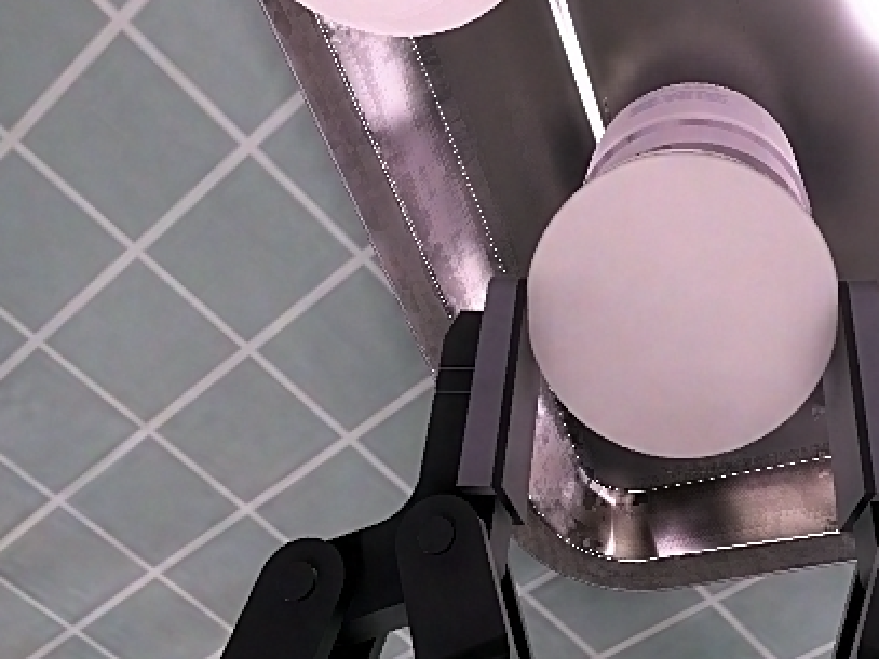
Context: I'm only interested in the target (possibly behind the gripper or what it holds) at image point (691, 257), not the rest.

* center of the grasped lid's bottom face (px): (681, 295)
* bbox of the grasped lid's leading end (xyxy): [536, 148, 828, 433]
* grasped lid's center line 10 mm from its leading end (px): (681, 308)
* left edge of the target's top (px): (571, 254)
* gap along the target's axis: 8.7 mm
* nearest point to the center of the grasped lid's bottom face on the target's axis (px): (691, 278)

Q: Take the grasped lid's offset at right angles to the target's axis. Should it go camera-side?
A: Yes.

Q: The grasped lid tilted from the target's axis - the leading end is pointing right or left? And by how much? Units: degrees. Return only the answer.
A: left, 1°

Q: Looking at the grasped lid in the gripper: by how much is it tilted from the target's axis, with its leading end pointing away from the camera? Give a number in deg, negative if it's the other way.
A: +16

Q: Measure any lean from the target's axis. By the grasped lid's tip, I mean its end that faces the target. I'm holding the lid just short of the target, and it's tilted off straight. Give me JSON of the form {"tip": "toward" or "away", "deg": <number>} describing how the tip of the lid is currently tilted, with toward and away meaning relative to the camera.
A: {"tip": "away", "deg": 16}

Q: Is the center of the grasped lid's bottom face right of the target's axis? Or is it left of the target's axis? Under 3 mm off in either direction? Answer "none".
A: none

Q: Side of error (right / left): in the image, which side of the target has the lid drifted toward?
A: Left
